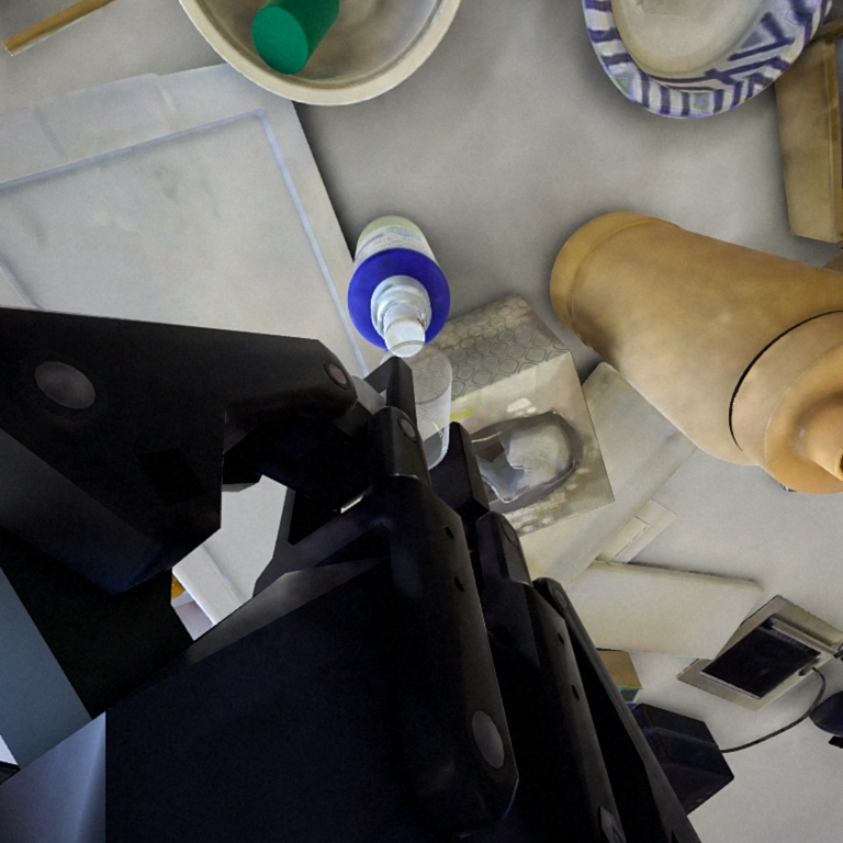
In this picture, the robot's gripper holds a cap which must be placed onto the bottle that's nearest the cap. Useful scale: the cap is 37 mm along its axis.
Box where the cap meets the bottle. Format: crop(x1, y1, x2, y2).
crop(300, 250, 480, 430)
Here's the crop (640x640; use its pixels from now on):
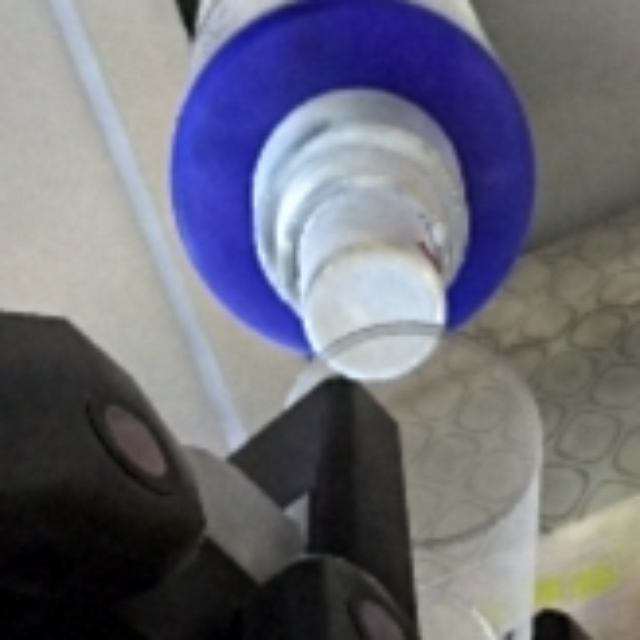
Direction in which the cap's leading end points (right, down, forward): [0.05, -0.57, 0.82]
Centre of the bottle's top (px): (375, 315)
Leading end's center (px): (411, 439)
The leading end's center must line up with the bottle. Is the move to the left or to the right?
Left
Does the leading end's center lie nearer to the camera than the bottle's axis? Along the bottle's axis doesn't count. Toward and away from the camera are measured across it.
Yes
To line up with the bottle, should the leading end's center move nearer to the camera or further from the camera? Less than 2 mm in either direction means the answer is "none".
Further
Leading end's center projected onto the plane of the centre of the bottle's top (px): (383, 280)
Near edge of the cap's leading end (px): (390, 321)
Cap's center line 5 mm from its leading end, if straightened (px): (415, 461)
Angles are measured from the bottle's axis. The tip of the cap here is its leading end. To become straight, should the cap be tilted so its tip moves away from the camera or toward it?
It should be tilted so its tip moves away from the camera.
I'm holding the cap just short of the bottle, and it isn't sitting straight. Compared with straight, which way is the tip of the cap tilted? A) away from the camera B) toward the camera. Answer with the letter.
B
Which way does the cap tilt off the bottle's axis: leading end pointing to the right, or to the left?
Right
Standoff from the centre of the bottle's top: 45.4 mm
